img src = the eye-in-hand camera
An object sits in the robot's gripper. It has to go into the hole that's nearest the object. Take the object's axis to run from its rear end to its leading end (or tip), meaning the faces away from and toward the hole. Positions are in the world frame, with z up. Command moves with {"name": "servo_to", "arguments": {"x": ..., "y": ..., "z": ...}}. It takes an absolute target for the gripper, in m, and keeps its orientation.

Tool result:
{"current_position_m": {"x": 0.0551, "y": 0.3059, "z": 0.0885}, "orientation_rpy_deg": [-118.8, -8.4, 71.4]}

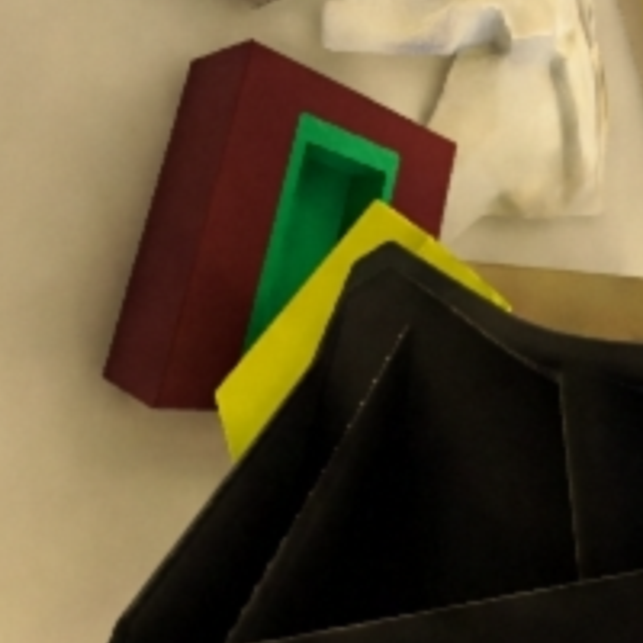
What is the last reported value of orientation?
[-118.8, -8.4, 71.4]

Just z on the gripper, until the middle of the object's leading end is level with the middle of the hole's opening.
{"name": "servo_to", "arguments": {"x": 0.0551, "y": 0.3059, "z": 0.0635}}
